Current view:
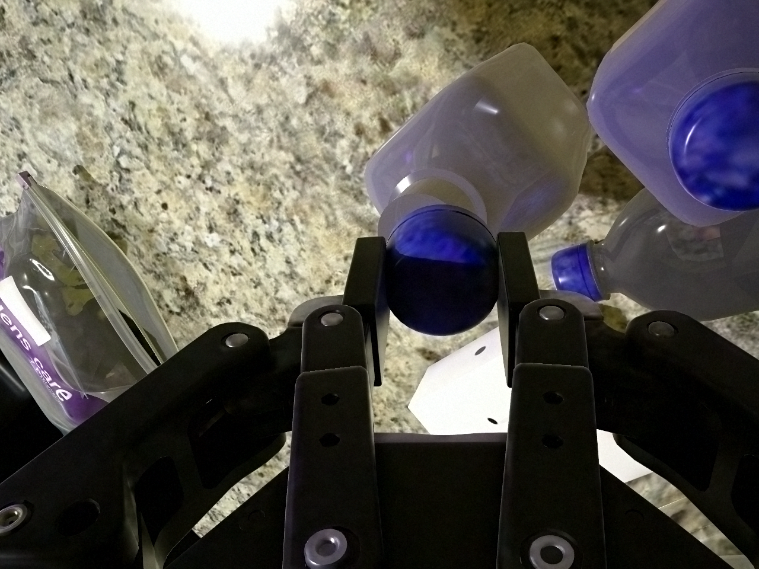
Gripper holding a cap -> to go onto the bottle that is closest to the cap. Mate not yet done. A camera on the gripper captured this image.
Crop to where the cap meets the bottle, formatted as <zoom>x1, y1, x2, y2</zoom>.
<zoom>310, 100, 600, 390</zoom>
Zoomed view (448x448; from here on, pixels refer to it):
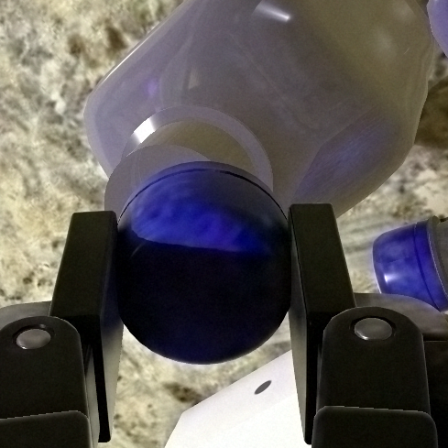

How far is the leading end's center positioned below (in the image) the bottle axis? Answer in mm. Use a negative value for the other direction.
1.5

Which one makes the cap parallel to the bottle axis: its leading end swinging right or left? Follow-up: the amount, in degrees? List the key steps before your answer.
Leading end at (202, 240)
10 mm back along its center line: (201, 268)
If it were straight, that would be at (187, 262)
The difference has a component of 14.4 px right
At about 5.81 px/mm, that's 14.4 / 5.81 = 2.5 mm
Its back end leans asin(2.5 / 10) = 14° that way, so its leading end points left
Answer: 14° right

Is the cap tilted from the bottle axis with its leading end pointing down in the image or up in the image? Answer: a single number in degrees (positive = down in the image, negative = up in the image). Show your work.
Leading end at (202, 240)
10 mm back along its center line: (201, 268)
If it were straight, that would be at (187, 262)
The difference has a component of 4.5 px down in the image
At about 5.39 px/mm, that's 4.5 / 5.39 = 0.8 mm
Its back end leans asin(0.8 / 10) = 5° that way, so its leading end points up in the image
Answer: -5
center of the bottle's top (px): (169, 211)
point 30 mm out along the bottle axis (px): (117, 277)
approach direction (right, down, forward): [0.33, -0.41, 0.85]
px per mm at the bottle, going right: 5.2
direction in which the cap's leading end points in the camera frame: [0.09, -0.51, 0.86]
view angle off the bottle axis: 26°
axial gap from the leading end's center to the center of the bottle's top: 7.7 mm
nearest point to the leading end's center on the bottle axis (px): (157, 226)
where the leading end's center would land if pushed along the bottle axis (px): (212, 224)
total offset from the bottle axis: 8.4 mm
